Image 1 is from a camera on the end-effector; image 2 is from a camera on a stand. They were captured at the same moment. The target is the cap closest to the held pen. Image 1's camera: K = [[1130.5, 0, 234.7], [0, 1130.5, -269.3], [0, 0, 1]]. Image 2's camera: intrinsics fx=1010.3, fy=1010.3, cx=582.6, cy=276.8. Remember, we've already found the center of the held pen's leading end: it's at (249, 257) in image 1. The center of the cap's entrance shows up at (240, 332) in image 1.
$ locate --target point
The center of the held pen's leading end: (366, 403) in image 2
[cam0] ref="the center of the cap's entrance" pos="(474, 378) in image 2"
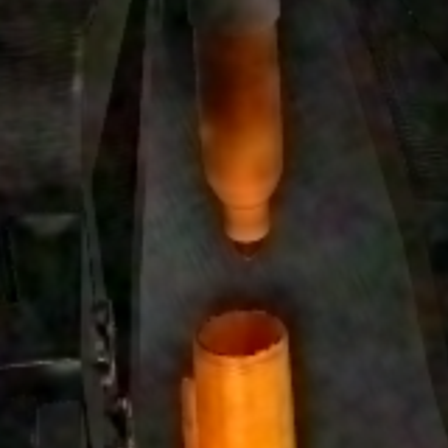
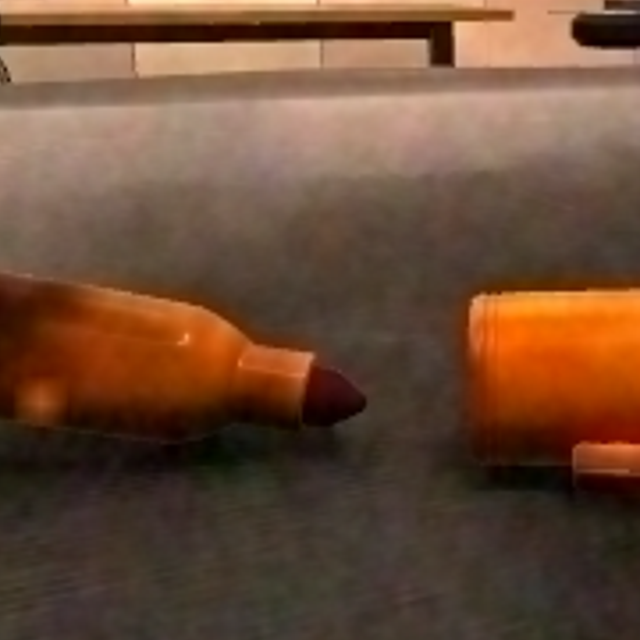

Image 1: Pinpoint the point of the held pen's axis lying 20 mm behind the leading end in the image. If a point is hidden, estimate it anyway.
(241, 129)

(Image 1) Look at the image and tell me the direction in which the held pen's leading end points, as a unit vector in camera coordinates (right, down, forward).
[0.06, 0.98, 0.19]

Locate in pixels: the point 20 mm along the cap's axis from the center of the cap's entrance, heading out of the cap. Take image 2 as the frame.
(215, 382)

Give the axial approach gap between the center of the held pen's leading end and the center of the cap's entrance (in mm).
8.9

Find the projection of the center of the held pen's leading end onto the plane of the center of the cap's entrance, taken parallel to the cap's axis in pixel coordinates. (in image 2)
(477, 402)

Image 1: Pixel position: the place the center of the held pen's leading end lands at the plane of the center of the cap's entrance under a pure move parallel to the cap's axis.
(253, 320)

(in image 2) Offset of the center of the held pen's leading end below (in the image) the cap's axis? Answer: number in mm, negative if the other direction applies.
1.9

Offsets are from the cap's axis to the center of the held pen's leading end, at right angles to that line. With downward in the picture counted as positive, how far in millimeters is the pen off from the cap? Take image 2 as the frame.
+1.9 mm

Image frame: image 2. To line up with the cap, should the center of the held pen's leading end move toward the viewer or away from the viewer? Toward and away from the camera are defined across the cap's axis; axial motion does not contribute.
toward

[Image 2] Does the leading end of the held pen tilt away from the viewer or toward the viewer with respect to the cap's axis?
away
